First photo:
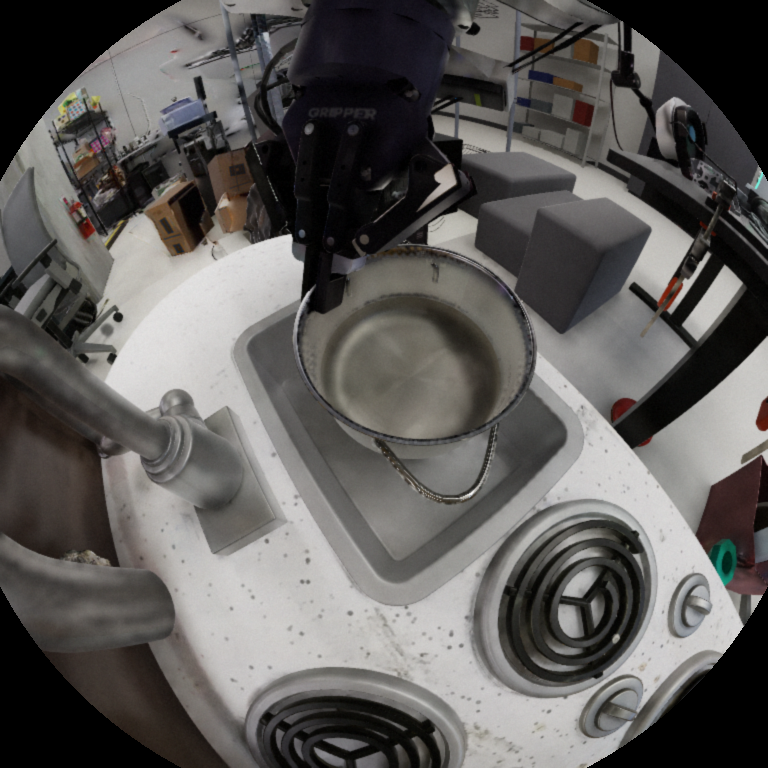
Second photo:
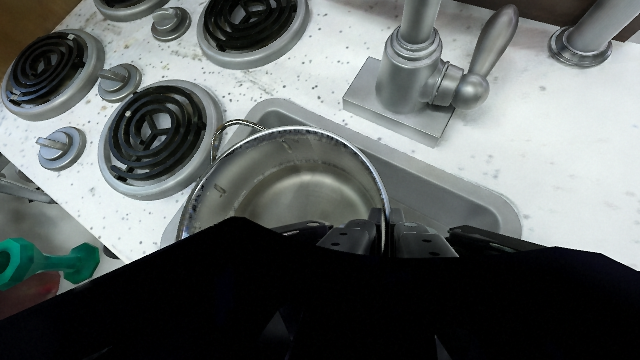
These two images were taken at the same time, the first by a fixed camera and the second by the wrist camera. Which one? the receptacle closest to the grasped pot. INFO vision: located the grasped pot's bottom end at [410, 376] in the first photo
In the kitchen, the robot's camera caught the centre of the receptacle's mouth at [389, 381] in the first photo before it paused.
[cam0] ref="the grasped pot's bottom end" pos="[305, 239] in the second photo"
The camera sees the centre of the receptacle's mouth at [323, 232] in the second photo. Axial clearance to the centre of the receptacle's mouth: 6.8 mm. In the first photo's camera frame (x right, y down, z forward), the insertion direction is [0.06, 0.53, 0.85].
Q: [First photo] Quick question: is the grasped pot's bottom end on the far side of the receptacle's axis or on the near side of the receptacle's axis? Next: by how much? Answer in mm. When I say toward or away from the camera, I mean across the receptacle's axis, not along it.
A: Near side, 0.1 mm
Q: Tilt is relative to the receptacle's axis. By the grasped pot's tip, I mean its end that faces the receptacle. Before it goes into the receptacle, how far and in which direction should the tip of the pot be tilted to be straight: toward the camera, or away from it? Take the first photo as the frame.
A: 6° toward the camera
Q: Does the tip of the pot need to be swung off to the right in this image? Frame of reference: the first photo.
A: Yes.
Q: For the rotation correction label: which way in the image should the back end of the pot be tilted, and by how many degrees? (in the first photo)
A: Left, 2°
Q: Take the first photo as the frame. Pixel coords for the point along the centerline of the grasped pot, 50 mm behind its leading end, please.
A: [415, 333]
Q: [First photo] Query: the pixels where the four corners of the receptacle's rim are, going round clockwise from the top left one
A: [242, 341], [388, 265], [573, 433], [390, 591]
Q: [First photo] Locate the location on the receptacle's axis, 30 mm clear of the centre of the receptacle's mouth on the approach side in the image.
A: [387, 356]
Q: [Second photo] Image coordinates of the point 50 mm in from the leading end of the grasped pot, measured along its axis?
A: [282, 225]
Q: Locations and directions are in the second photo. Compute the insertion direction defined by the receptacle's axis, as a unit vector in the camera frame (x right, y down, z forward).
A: [0.16, 0.31, 0.94]
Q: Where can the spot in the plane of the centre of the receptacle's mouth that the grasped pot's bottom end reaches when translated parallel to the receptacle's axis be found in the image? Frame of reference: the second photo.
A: [307, 239]
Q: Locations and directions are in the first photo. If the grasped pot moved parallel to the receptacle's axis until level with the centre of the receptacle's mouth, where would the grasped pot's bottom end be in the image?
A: [409, 381]
